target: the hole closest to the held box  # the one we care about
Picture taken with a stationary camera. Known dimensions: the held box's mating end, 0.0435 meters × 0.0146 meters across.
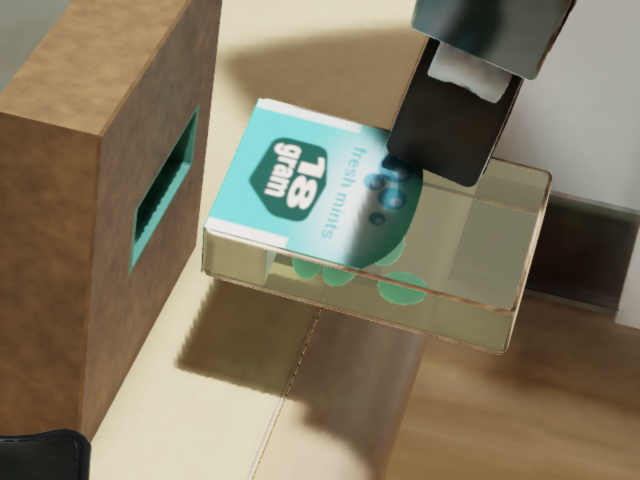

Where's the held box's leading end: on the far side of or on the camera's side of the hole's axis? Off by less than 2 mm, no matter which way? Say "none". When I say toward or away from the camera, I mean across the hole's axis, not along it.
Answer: none
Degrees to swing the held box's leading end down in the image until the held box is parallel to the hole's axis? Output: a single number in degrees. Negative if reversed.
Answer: 1
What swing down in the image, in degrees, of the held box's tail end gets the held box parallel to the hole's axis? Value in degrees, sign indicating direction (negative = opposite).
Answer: -1
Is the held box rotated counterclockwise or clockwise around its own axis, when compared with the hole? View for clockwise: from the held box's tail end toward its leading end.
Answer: counterclockwise
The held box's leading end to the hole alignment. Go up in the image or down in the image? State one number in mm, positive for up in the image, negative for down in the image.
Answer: -4.1
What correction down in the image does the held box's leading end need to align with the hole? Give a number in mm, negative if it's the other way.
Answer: 4.1
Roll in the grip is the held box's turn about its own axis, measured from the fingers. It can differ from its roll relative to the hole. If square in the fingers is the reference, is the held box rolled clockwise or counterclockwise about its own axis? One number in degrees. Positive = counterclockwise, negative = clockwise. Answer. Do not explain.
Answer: 16
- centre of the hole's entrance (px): (165, 186)
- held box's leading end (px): (230, 183)
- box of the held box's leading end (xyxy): [200, 95, 259, 275]
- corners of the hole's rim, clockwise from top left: (196, 110), (190, 165), (131, 268), (136, 210)
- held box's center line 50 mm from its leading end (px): (448, 239)
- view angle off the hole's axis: 78°
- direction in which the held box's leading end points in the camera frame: [-0.96, -0.25, 0.13]
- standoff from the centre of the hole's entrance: 14.5 mm
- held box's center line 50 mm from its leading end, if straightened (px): (449, 236)
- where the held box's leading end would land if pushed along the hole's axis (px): (168, 168)
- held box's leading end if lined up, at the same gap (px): (227, 201)
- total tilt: 1°
